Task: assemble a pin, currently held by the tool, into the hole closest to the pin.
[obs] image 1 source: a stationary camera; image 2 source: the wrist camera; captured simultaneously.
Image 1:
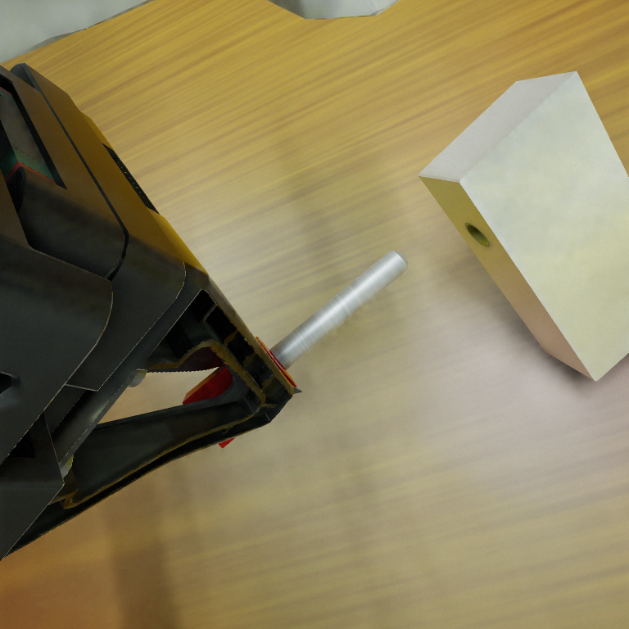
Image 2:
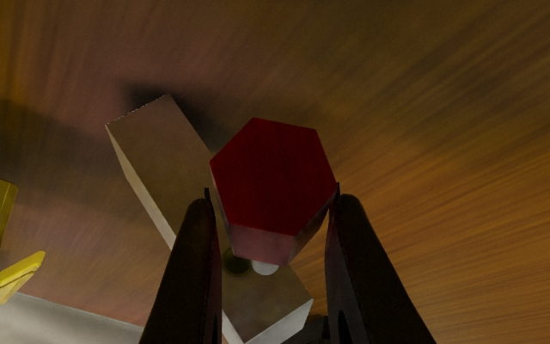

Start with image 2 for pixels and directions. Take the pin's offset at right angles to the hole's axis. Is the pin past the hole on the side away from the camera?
No
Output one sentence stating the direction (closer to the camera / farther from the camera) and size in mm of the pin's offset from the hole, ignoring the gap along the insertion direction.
The pin is 7.4 mm closer to the camera.
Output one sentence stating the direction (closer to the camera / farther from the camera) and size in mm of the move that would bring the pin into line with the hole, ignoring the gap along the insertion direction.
Move it 7.4 mm farther from the camera.
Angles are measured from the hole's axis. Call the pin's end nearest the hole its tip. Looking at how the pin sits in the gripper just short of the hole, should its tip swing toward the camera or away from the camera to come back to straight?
Its tip should swing 9° toward the camera.
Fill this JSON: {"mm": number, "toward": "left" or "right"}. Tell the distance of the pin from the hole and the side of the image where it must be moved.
{"mm": 8.2, "toward": "left"}
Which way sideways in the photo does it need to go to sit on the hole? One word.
left
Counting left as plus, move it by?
8.2 mm
